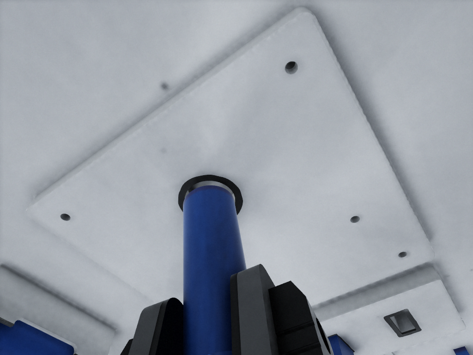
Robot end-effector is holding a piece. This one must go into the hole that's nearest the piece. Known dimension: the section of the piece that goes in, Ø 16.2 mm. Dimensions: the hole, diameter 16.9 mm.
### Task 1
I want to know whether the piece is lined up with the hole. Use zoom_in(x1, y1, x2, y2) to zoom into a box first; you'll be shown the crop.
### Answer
zoom_in(20, 85, 290, 355)
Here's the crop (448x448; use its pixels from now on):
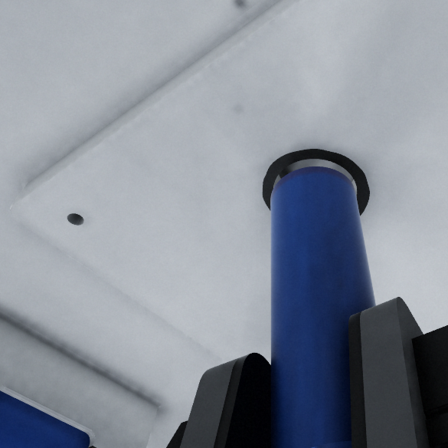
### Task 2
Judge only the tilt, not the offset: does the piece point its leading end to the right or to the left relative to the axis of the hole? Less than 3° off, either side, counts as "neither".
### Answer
left
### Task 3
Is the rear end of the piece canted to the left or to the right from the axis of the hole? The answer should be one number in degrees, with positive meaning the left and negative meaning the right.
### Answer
-7
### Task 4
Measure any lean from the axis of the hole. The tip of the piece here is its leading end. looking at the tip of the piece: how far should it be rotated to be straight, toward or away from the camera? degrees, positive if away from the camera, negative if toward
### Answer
+2°
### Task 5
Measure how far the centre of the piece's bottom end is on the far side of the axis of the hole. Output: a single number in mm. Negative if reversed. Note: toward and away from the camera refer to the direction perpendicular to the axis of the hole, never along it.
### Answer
-4
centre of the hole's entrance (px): (315, 192)
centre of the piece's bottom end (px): (313, 197)
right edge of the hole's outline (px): (357, 195)
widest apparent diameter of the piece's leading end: 85 px
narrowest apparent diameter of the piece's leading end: 62 px
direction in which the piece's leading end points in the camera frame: [-0.13, -0.62, 0.78]
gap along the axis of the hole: 6 mm
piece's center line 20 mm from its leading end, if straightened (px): (307, 278)
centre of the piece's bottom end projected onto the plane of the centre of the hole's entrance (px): (314, 176)
